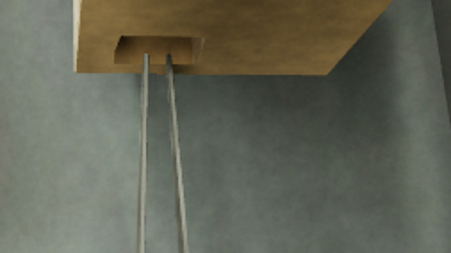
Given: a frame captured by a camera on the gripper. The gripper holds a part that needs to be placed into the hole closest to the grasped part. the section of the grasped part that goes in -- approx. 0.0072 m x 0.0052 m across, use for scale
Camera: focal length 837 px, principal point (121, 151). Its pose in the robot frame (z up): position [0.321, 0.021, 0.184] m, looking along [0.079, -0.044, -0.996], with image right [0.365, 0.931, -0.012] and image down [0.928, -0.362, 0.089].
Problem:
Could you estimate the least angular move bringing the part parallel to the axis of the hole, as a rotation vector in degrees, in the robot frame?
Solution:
[-2, -6, 1]

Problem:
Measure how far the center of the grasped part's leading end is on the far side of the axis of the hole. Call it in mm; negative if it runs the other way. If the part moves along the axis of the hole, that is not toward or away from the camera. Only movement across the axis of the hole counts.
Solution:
-1.5

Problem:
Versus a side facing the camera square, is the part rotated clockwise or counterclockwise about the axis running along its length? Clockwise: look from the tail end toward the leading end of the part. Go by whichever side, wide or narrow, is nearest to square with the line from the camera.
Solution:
Clockwise

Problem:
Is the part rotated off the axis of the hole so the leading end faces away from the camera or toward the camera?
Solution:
Toward

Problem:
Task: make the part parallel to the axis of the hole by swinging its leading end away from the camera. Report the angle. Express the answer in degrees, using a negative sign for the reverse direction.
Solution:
7

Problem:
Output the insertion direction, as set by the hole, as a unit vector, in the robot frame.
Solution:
[-0.88, 0.32, -0.35]

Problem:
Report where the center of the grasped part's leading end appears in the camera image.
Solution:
(157, 54)

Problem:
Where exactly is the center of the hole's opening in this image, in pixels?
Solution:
(158, 50)

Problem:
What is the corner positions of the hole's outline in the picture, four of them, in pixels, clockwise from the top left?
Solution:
(117, 35), (208, 36), (195, 64), (112, 63)

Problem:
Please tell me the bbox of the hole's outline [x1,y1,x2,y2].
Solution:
[112, 35, 208, 64]

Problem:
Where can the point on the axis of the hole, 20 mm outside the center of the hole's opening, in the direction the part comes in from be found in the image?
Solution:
(163, 196)

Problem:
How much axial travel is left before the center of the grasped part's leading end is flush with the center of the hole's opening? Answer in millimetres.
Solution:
1.1 mm

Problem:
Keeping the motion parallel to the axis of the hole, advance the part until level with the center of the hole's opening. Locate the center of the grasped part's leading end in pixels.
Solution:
(156, 46)

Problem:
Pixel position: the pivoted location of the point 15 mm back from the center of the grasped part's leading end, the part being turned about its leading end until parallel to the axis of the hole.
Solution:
(161, 164)
